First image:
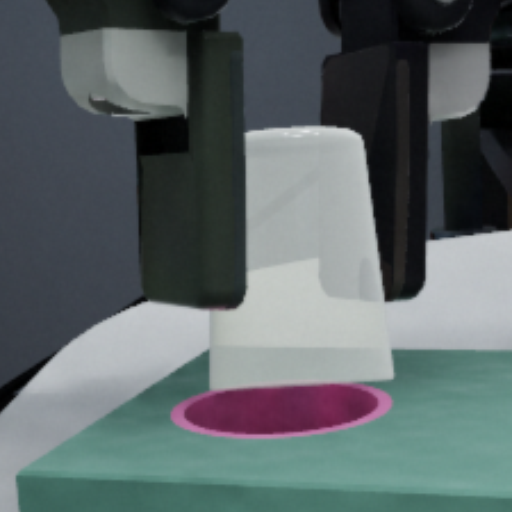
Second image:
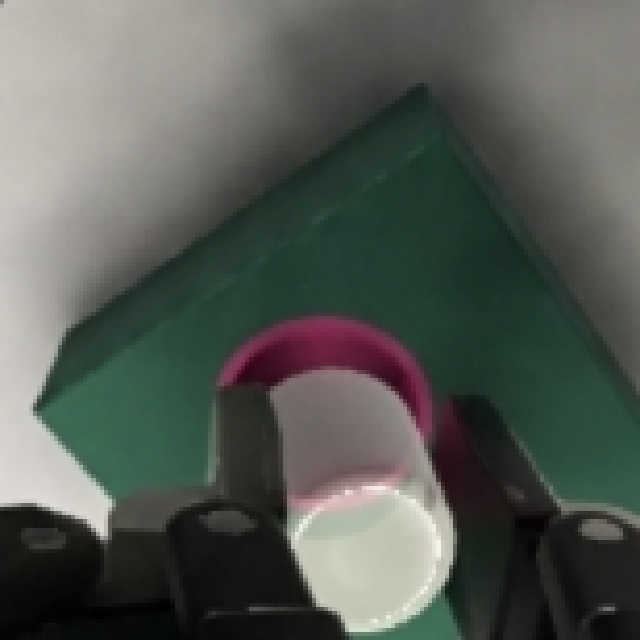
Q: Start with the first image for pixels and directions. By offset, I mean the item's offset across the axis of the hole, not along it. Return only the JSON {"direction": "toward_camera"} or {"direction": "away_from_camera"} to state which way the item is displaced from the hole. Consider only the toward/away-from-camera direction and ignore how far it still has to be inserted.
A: {"direction": "toward_camera"}
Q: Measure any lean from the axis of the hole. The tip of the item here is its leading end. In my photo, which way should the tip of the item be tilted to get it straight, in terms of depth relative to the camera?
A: Away from the camera
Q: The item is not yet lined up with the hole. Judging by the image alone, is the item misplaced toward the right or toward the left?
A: Toward the right
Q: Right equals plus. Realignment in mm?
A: -3 mm
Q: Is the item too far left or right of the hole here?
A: right
